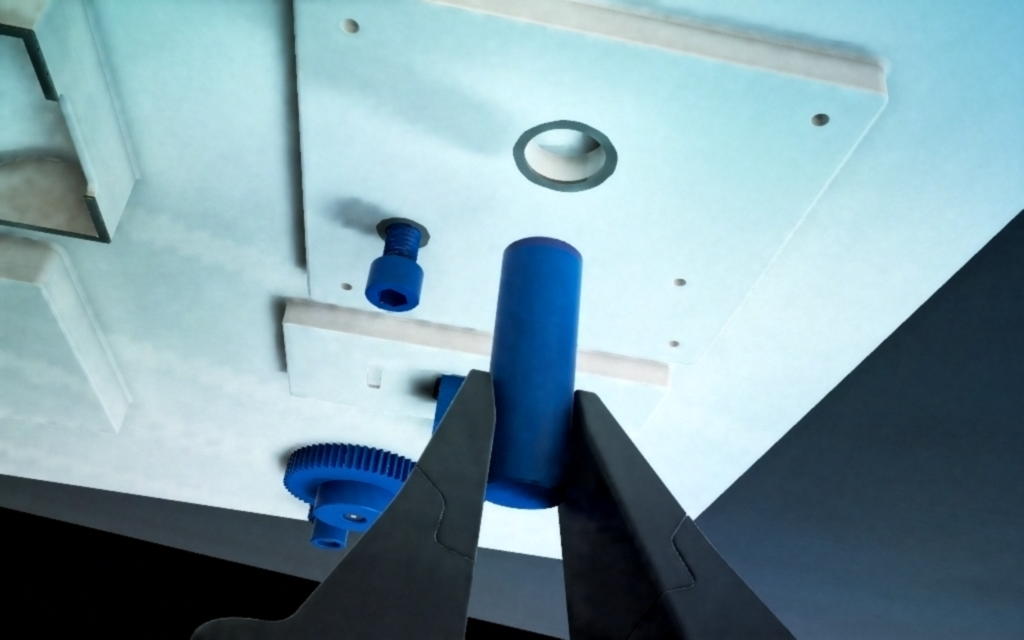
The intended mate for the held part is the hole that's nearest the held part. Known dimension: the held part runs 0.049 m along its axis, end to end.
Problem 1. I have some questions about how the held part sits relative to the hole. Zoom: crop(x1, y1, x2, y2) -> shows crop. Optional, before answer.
crop(240, 100, 780, 640)
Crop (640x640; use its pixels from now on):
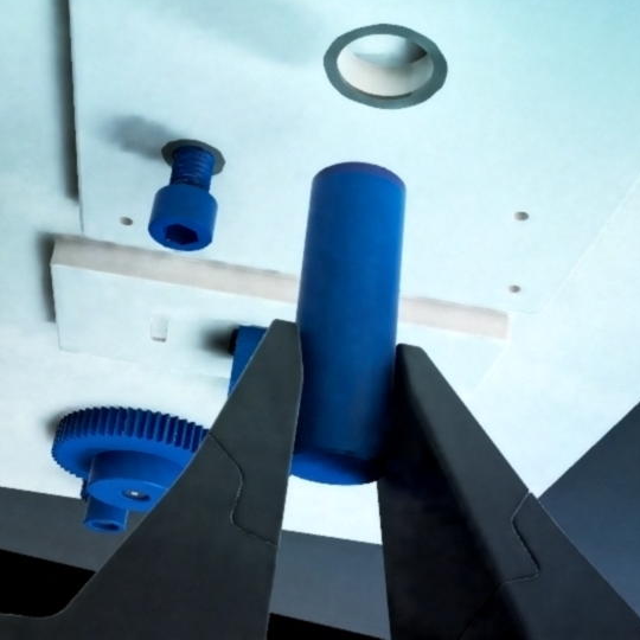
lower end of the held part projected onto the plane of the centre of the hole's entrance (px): (370, 79)
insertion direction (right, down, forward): [0.10, -0.85, 0.52]
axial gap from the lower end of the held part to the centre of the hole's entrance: 23.6 mm
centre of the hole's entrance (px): (385, 68)
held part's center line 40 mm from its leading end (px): (337, 409)
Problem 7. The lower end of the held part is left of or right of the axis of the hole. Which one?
left
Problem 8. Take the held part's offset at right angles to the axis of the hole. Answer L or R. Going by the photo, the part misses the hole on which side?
L
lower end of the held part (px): (359, 186)
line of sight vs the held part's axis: 57.3°
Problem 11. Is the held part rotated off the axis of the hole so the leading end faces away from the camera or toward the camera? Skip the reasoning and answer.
toward
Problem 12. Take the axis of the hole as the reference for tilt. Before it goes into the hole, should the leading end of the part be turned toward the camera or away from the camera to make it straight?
away
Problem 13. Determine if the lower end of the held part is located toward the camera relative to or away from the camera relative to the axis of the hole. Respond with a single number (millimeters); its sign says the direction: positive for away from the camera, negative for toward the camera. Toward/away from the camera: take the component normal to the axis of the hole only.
+3.3
